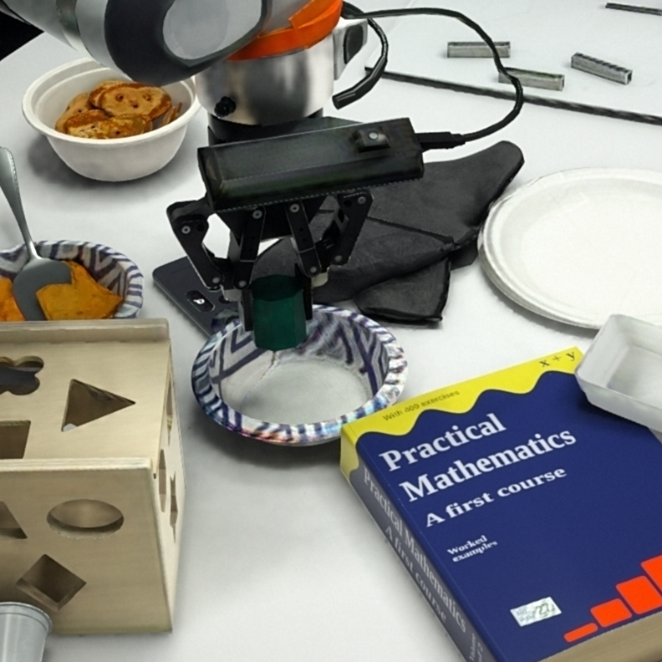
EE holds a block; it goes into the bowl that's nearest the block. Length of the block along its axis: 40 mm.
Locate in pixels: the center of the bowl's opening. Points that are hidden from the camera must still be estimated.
(298, 365)

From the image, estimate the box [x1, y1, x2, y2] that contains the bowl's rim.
[209, 310, 388, 424]

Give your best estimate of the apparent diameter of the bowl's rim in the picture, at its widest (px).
179

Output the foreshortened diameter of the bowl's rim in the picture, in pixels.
113

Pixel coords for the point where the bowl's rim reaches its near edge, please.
(302, 424)

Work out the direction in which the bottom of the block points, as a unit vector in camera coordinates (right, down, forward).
[0.06, 0.86, 0.50]

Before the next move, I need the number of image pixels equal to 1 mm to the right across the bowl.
1.4

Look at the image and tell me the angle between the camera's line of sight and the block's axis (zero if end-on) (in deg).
60

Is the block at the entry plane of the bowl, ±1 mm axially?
no

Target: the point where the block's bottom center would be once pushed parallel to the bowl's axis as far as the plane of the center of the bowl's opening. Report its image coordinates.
(280, 361)

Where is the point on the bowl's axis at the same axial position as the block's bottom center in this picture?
(297, 340)

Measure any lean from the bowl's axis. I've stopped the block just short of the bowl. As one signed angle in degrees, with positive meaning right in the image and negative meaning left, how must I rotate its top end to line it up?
2°

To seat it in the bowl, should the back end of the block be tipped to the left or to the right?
right

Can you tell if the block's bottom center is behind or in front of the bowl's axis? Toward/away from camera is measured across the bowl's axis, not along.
behind

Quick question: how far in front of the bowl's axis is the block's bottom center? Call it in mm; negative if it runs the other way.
-5.3

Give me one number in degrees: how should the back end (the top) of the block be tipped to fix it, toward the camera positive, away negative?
+8°
